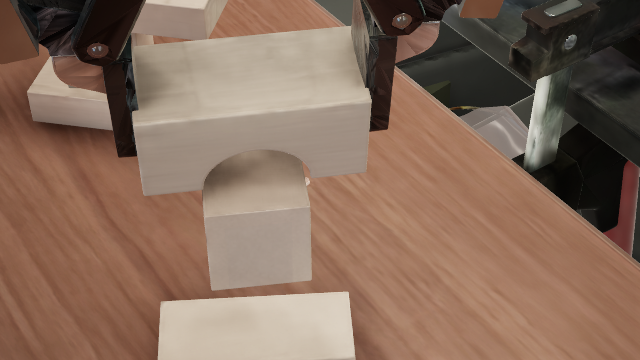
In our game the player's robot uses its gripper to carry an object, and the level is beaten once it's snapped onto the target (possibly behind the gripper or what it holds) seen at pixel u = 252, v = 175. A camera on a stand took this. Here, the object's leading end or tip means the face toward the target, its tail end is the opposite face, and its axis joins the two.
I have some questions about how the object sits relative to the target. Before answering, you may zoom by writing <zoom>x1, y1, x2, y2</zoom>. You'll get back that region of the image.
<zoom>60, 0, 410, 350</zoom>
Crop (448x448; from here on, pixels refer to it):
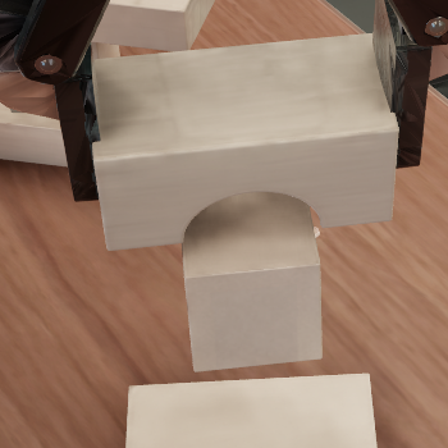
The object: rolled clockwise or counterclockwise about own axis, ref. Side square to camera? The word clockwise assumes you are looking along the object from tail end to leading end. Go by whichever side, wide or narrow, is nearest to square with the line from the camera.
counterclockwise
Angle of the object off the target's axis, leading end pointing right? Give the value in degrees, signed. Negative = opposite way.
-0.9
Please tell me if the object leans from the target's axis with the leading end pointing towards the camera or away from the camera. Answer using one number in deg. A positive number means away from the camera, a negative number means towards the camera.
8.9
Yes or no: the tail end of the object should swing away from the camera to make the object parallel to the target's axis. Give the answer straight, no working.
yes
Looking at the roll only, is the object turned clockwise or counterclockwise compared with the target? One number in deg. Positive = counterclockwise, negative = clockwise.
1.5
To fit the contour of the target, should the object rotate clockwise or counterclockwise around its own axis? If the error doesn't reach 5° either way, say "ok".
ok
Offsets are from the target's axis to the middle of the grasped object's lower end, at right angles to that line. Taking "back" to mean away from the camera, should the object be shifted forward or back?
forward
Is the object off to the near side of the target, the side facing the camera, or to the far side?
far
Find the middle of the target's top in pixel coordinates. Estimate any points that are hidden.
(246, 224)
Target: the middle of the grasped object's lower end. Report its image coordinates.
(243, 186)
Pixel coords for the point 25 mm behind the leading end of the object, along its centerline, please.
(240, 105)
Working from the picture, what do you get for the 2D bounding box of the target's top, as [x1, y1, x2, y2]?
[175, 175, 322, 277]
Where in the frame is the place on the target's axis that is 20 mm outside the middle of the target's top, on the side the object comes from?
(241, 152)
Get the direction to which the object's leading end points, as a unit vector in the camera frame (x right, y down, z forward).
[-0.02, 0.65, 0.76]
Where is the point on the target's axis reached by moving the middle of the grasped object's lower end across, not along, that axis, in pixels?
(244, 200)
